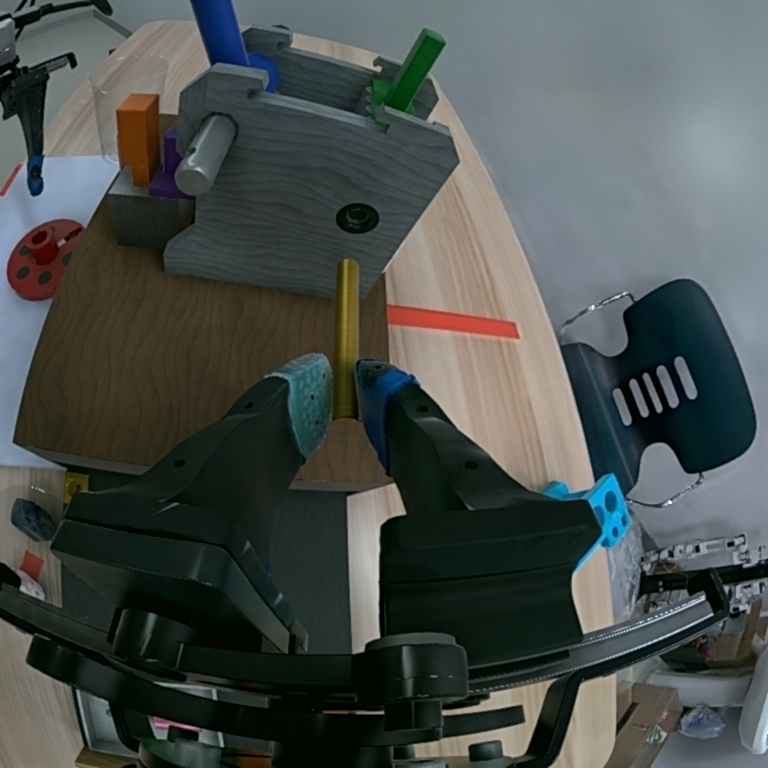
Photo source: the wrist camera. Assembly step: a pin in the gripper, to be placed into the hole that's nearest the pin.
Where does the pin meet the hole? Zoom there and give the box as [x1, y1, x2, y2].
[260, 160, 440, 340]
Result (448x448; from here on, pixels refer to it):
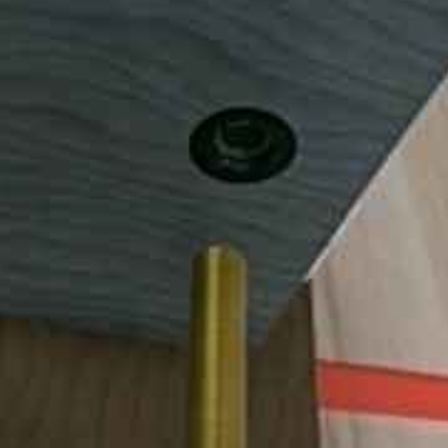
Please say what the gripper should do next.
Move the pin 3.0 mm to the right. Then slide it straight in.
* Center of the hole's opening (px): (243, 146)
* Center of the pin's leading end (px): (218, 261)
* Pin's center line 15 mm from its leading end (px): (216, 343)
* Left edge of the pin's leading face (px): (191, 261)
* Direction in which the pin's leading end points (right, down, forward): [-0.03, -0.93, 0.38]
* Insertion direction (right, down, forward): [-0.02, -0.93, 0.38]
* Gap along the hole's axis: 25.8 mm
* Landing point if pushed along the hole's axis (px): (224, 145)
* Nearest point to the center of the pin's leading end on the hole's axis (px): (238, 262)
